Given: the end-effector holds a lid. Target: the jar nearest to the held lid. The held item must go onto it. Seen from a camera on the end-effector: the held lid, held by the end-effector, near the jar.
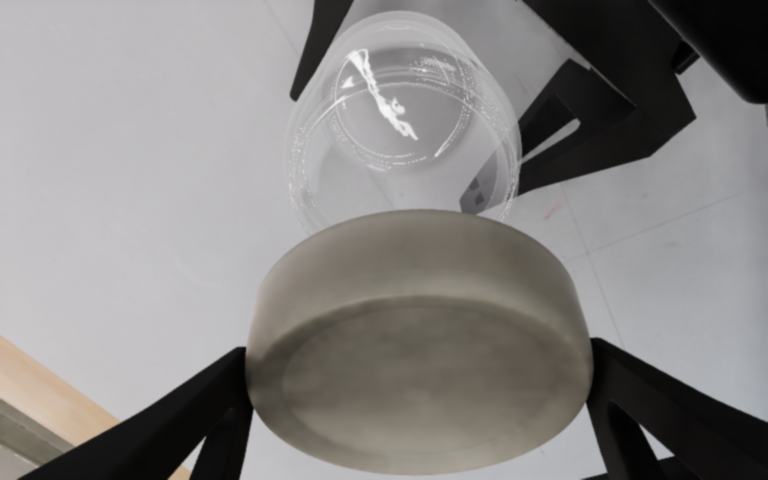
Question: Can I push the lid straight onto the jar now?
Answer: Not yet. Tilt the lid's tail end 7° toward the camera, pivoting on its leading end. Move the lid 20 mm toward the camera. Then push it straight on.
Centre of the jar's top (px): (402, 195)
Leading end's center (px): (413, 336)
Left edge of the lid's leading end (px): (258, 342)
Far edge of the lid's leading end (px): (417, 416)
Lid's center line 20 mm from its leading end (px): (417, 406)
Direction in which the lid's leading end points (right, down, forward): [0.01, -0.65, 0.76]
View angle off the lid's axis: 52°
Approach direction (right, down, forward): [0.01, -0.55, 0.84]
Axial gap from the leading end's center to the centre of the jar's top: 42 mm
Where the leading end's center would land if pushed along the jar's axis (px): (408, 247)
